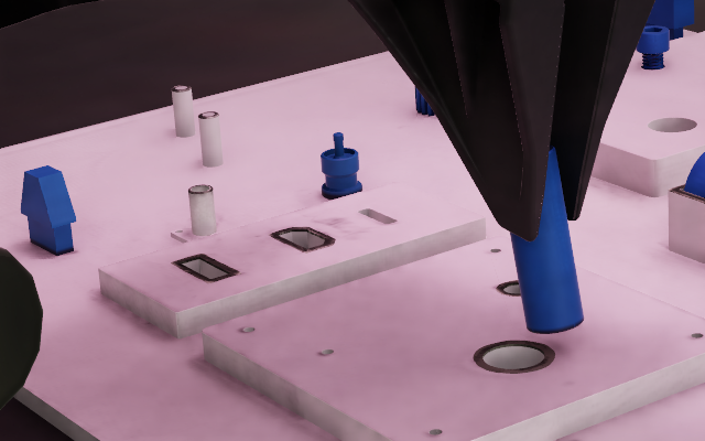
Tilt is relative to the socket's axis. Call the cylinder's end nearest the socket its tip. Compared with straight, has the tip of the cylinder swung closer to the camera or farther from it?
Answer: closer
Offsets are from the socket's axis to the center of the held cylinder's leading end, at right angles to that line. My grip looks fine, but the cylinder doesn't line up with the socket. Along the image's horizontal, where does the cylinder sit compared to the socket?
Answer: To the right of it.
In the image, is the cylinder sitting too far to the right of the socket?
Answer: Yes
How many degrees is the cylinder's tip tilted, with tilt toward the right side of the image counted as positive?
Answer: 7°
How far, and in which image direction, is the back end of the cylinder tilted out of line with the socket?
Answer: 7° to the left
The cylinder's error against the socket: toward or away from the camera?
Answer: Away
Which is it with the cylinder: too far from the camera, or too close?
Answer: Too far from the camera, 5.2 mm.
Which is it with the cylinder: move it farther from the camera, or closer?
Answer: Move it closer to the camera, 5.2 mm.
